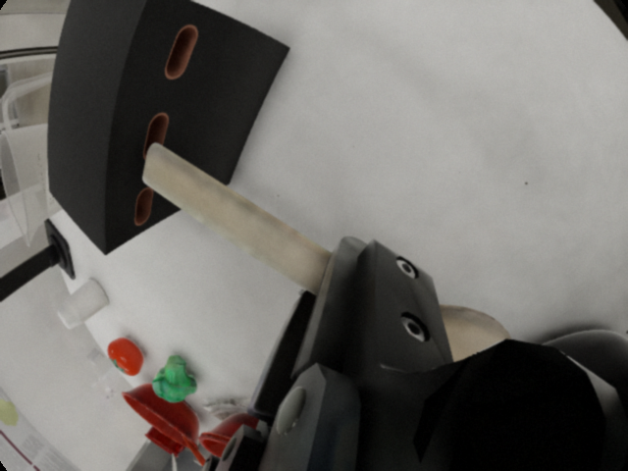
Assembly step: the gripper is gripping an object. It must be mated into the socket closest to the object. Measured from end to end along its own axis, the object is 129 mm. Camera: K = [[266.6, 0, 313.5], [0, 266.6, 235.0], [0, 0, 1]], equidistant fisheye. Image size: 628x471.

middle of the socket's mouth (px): (155, 137)
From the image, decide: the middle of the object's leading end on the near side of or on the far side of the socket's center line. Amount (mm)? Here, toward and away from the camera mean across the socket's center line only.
6.1 mm to the near side
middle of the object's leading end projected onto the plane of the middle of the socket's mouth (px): (132, 150)
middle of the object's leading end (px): (148, 162)
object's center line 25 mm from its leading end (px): (215, 207)
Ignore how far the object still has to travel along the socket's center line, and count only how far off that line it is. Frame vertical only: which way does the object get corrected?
Toward the top
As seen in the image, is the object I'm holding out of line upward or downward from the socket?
downward
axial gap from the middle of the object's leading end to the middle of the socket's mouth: 8.2 mm
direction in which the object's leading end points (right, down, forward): [-0.85, -0.53, -0.05]
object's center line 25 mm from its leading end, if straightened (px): (213, 206)
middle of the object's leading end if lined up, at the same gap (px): (172, 147)
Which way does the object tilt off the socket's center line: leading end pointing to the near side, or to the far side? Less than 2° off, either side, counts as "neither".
near side
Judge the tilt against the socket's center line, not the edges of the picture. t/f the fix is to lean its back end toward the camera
true
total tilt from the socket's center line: 3°
